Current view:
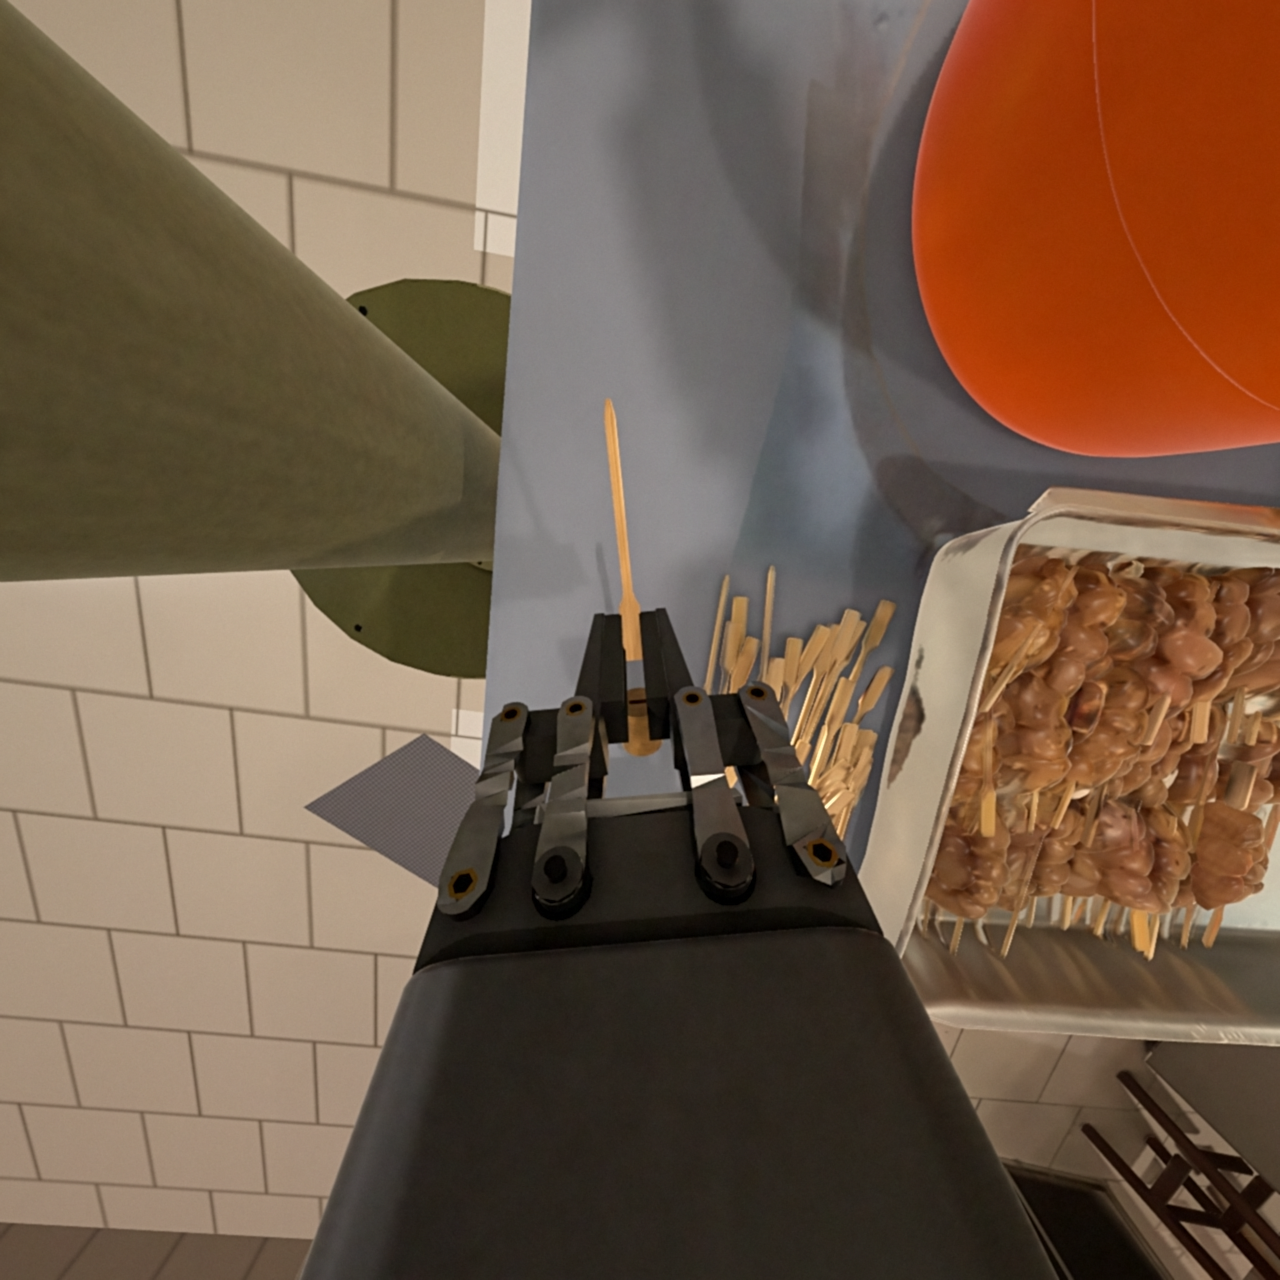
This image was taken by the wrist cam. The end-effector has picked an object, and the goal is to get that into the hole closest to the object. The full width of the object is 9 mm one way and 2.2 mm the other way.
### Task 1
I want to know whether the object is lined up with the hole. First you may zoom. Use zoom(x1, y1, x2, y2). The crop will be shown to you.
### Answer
zoom(560, 600, 700, 740)
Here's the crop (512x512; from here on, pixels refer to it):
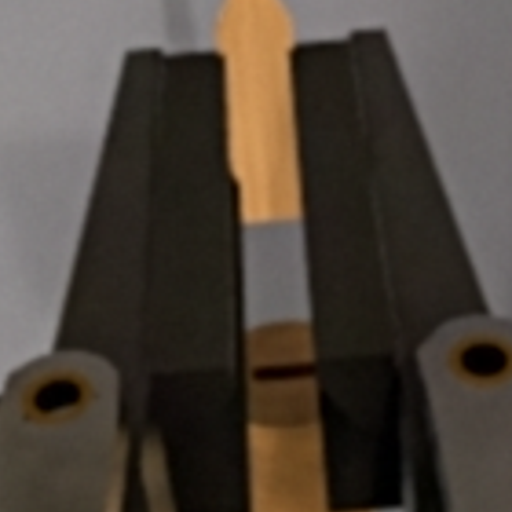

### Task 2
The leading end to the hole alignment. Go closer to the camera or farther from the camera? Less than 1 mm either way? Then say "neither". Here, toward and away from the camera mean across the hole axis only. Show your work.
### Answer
Leading end at (273, 215), hole at (287, 371)
Gap along the axis ≈ 25.5 mm
Pushed straight in, it lands at (287, 362)
Its miss has a component of 9.1 px farther from the camera
Scale that way ≈ 4.88 px/mm
Offset = 9.1 / 4.88 = 1.9 mm
=> closer

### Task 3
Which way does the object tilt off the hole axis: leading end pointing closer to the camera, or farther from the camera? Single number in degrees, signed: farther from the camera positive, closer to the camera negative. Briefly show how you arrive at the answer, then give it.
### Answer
If it were straight, the object would be seen about 54° from end-on
It's seen about 54° from end-on
Its tail end leans 54 - 54 = 0°
=> 0

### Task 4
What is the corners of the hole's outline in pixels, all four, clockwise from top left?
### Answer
(251, 367), (322, 361), (324, 376), (251, 382)

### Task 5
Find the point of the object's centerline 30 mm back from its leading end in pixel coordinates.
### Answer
(252, 10)

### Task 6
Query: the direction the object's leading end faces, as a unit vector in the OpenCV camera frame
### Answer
[0.08, 0.83, 0.55]

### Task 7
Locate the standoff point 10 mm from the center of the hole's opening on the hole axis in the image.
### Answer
(282, 316)

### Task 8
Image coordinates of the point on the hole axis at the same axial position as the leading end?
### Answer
(273, 223)
